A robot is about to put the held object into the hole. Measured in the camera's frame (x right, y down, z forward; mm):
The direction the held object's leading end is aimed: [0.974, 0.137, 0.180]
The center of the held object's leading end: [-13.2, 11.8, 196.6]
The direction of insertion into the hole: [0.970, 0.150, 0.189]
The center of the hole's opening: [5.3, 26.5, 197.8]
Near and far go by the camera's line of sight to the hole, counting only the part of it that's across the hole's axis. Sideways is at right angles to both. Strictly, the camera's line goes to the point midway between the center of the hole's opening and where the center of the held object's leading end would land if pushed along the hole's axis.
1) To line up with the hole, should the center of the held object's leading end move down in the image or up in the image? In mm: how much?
Down, 12 mm

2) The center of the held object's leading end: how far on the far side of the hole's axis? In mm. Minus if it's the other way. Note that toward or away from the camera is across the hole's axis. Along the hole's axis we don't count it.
2

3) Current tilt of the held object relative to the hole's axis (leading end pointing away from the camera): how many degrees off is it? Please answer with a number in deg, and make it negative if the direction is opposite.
-0.6

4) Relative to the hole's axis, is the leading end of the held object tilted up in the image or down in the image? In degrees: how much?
Up, 0.7°
